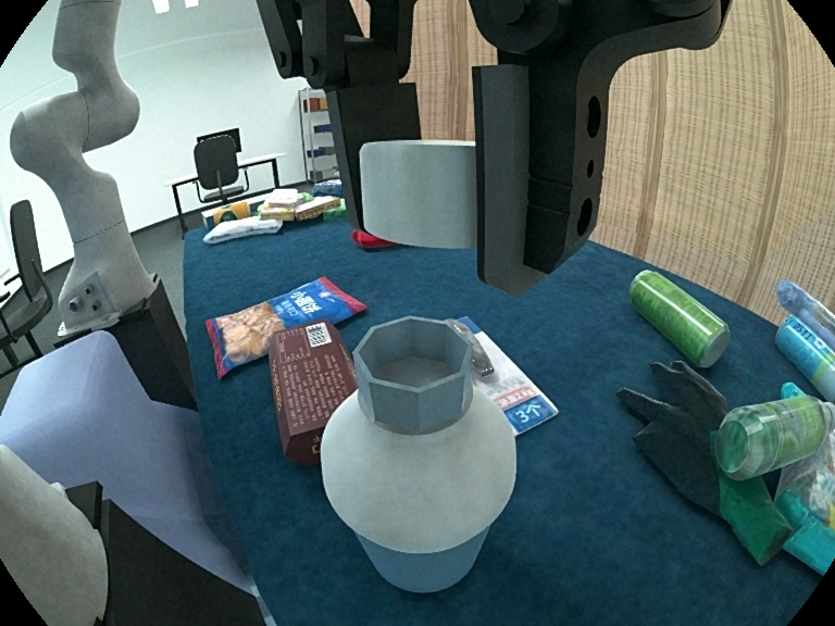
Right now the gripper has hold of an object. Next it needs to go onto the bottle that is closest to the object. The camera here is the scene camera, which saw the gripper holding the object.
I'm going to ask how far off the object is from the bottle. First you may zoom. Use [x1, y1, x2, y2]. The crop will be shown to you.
[250, 100, 610, 460]
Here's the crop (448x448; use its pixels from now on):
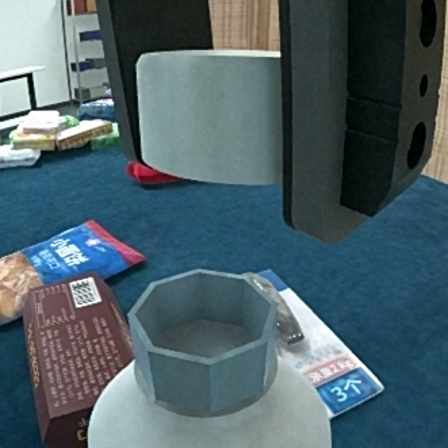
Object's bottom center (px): [244, 150]
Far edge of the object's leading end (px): [239, 129]
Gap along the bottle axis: 30.4 mm
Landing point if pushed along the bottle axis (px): [241, 290]
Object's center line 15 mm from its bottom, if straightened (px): [244, 66]

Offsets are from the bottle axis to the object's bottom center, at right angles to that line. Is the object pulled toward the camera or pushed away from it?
pushed

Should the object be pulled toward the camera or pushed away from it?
pulled

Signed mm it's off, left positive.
-7.7 mm

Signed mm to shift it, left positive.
7.7 mm

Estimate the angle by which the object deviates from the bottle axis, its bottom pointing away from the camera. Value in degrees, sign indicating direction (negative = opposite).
-1.3

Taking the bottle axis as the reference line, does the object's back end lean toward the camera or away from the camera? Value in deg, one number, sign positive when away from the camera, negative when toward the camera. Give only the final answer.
+1.3
